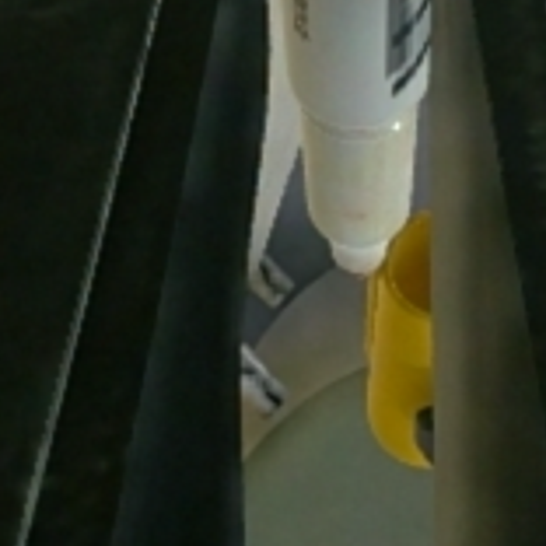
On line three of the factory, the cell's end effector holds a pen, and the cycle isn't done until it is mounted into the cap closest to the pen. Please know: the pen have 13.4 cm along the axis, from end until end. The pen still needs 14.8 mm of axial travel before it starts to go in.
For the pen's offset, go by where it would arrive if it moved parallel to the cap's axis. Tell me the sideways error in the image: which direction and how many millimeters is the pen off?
Left, 7.0 mm

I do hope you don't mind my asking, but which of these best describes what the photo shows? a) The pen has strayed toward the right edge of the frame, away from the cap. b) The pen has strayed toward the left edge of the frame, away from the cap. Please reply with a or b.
b

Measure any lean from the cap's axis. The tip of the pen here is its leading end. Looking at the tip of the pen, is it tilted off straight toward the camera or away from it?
Toward

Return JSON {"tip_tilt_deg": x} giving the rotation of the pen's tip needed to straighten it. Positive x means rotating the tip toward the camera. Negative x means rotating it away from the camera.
{"tip_tilt_deg": -2}

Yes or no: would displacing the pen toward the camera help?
No
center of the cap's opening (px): (441, 265)
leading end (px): (359, 272)
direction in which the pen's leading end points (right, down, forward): [0.05, 0.60, 0.80]
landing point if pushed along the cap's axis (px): (357, 335)
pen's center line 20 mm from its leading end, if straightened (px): (361, 169)
